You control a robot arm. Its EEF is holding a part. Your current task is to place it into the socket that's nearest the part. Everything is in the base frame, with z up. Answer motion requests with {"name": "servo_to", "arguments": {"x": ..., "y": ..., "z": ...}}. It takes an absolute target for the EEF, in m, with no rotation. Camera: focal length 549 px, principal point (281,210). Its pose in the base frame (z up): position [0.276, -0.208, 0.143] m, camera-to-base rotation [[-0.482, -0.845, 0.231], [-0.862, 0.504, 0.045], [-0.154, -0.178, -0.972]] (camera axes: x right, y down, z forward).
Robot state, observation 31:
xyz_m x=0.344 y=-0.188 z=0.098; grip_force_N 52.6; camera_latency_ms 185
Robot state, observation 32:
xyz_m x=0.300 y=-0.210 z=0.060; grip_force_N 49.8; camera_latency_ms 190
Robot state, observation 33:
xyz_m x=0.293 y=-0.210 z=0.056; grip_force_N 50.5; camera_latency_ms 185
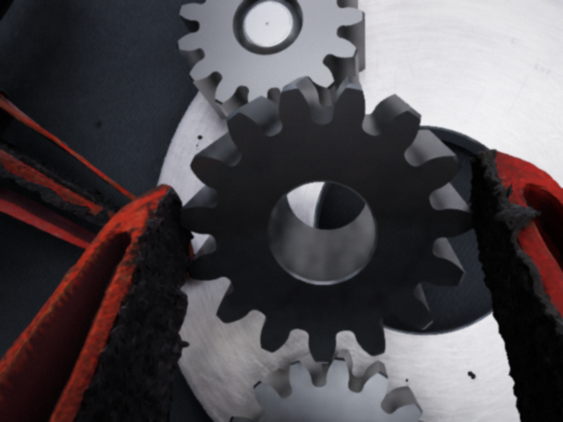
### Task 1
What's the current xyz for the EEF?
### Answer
x=0.293 y=-0.210 z=0.056

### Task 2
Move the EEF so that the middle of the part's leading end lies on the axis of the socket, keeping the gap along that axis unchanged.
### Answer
{"name": "servo_to", "arguments": {"x": 0.282, "y": -0.226, "z": 0.056}}
